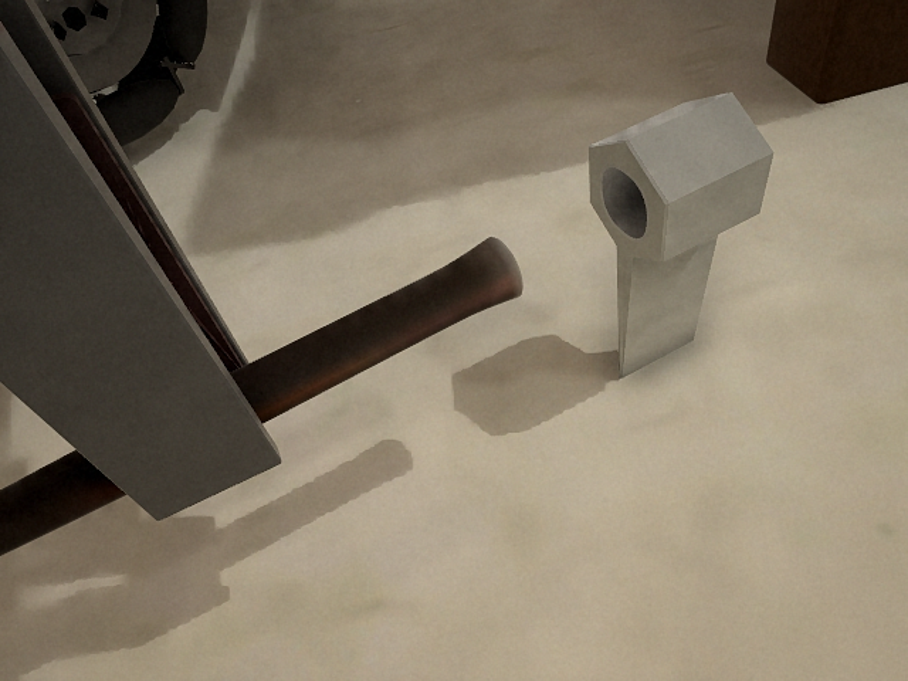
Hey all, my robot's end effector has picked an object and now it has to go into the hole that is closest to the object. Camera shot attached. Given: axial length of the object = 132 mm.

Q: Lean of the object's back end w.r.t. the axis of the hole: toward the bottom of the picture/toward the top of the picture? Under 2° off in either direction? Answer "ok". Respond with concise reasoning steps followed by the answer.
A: Leading end at [510, 263]
50 mm back along its center line: [252, 395]
If it were straight, that would be at [248, 389]
The difference has a component of 6.9 px toward the bottom of the picture
At about 6.03 px/mm, that's 6.9 / 6.03 = 1.1 mm
Its back end leans asin(1.1 / 50) = 1° that way, so its leading end points toward the top of the picture
Answer: ok
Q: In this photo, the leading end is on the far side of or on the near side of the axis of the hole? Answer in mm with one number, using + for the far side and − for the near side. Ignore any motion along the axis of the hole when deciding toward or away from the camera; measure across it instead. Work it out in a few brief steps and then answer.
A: Leading end at [510, 263], hole at [623, 203]
Gap along the axis ≈ 25.2 mm
Pushed straight in, it lands at [628, 207]
Its miss has a component of 3.3 px to the near side
Scale that way ≈ 2.69 px/mm
Offset = 3.3 / 2.69 = 1.2 mm
Answer: -1.2
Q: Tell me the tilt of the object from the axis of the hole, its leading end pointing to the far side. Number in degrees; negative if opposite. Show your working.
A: If it were straight, the object would be seen about 73° from end-on
It's seen about 73° from end-on
Its back end leans 73 - 73 = 0°
Answer: 0
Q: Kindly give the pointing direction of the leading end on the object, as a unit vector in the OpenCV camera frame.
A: [0.88, -0.46, 0.16]
